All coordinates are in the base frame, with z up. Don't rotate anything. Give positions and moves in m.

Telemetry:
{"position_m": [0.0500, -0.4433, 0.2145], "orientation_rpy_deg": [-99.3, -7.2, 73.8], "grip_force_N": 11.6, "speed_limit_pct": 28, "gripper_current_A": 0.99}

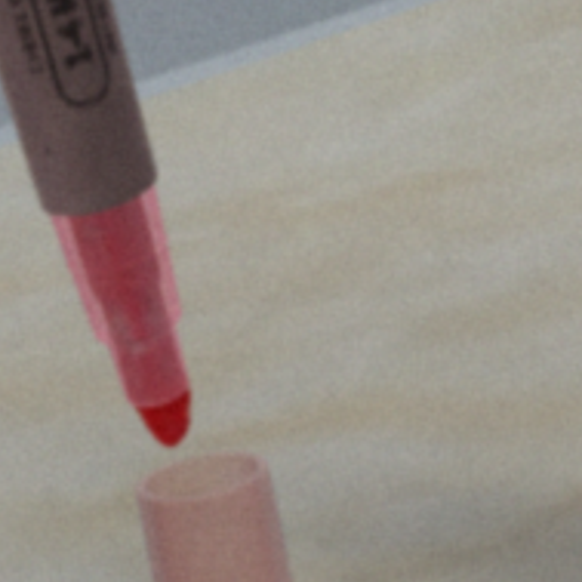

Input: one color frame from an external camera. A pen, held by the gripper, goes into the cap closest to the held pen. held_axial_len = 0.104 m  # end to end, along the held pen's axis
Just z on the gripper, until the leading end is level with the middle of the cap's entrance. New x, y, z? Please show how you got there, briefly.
Now at [0.0500, -0.4433, 0.2145]
Move by [0.0000, 0.0000, -0.0037]
x: 0.0500 + 0.0000 = 0.0500
y: -0.4433 + 0.0000 = -0.4433
z: 0.2145 - 0.0037 = 0.2108
Final answer: [0.0500, -0.4433, 0.2108]
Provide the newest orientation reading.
[-99.3, -7.2, 73.8]
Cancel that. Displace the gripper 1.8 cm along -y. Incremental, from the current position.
[0.0000, -0.0180, 0.0000]
